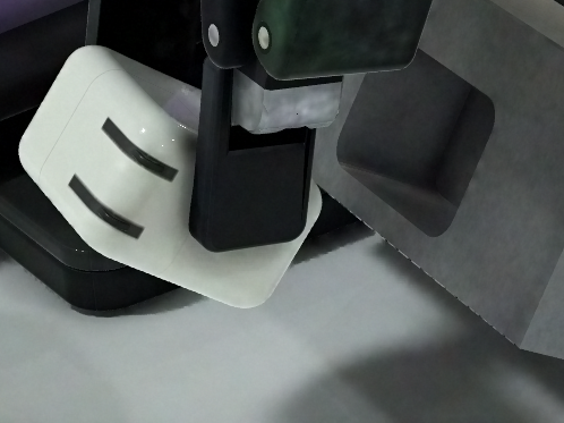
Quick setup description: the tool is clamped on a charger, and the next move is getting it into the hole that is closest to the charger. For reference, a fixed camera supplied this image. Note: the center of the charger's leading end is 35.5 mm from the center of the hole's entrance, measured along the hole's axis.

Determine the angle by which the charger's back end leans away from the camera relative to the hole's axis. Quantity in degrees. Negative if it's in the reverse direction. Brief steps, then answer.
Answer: If it were straight, the charger would be seen about 56° from end-on
It's seen about 55° from end-on
Its back end leans 56 - 55 = 1° towards the camera, so its leading end points away from the camera
=> -1

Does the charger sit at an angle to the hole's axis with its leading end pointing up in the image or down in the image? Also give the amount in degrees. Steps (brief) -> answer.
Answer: Leading end at [257, 212]
30 mm back along its center line: [139, 163]
If it were straight, that would be at [131, 179]
The difference has a component of 18.0 px up in the image
At about 5.24 px/mm, that's 18.0 / 5.24 = 3.4 mm
Its back end leans asin(3.4 / 30) = 7° that way, so its leading end points down in the image
=> Down, 7 degrees

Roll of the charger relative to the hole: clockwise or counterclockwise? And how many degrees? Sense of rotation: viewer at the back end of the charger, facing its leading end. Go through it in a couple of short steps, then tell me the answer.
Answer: Across its leading end, its midline runs from [225, 266] to [290, 159]
Matched to the hole, that would run from [227, 268] to [288, 157]
So it's rolled about 4° clockwise
=> Clockwise, 4 degrees

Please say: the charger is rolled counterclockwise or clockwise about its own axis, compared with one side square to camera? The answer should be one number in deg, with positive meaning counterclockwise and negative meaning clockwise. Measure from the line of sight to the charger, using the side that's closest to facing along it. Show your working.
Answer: Across its leading end, its midline runs from [225, 266] to [290, 159]
Square to the camera, that would run from [233, 272] to [282, 153]
So it's rolled about 14° clockwise
=> -14

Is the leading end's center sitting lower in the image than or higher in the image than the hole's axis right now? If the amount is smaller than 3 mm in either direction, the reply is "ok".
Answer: Lower

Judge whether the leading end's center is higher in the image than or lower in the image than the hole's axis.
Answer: Lower

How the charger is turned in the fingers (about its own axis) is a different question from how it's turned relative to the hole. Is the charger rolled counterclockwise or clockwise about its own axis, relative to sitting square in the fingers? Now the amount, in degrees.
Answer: Clockwise, 3 degrees

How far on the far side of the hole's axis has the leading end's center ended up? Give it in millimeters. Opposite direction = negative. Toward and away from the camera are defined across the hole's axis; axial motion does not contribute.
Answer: -5.7

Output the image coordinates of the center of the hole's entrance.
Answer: [413, 133]

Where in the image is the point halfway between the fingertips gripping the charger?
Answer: [190, 194]

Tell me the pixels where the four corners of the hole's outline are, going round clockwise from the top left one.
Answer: [386, 25], [502, 106], [441, 246], [329, 158]

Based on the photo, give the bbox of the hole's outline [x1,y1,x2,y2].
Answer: [329, 25, 502, 246]

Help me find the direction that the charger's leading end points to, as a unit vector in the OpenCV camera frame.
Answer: [0.74, 0.34, 0.58]

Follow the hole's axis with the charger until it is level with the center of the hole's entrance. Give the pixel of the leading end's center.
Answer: [398, 249]
